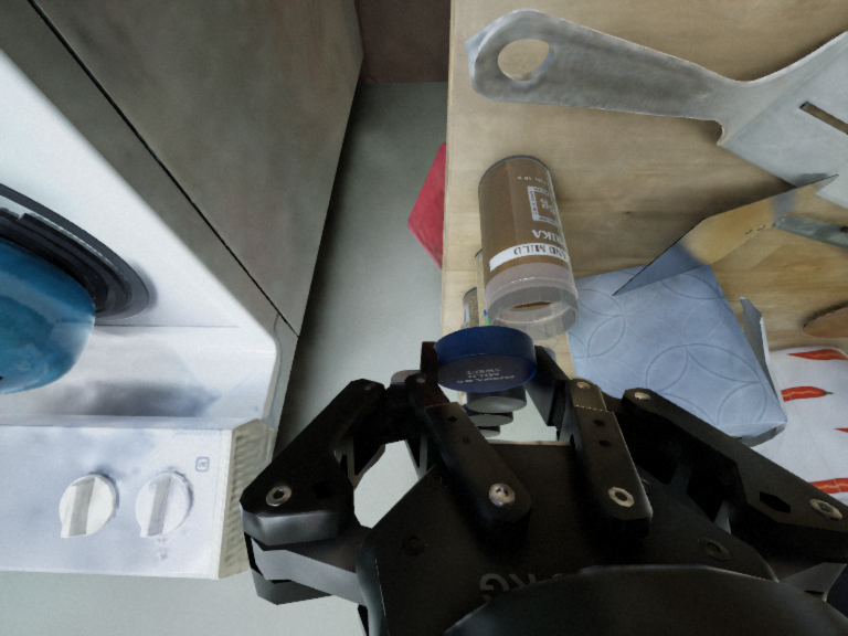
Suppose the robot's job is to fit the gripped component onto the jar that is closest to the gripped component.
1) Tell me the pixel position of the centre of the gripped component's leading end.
(481, 350)
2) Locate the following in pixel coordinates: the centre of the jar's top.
(533, 323)
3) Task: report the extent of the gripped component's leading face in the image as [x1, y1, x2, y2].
[431, 325, 533, 369]
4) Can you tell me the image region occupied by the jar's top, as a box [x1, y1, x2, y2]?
[489, 300, 579, 341]
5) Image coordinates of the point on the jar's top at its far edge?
(532, 341)
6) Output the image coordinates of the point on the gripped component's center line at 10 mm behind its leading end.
(483, 369)
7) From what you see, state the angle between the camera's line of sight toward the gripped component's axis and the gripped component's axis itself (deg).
65
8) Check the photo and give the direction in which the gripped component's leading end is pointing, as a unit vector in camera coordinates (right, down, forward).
[0.00, -0.85, 0.52]
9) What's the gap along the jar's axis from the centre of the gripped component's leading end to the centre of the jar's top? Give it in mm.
12.6 mm
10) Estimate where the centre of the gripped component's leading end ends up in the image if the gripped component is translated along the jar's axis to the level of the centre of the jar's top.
(480, 327)
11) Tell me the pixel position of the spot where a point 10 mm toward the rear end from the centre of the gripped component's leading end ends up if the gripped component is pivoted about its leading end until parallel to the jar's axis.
(483, 369)
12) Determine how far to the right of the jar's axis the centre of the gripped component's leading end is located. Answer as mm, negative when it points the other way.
-25.6
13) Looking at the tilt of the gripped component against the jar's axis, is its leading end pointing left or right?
left
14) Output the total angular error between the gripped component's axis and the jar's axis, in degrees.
2
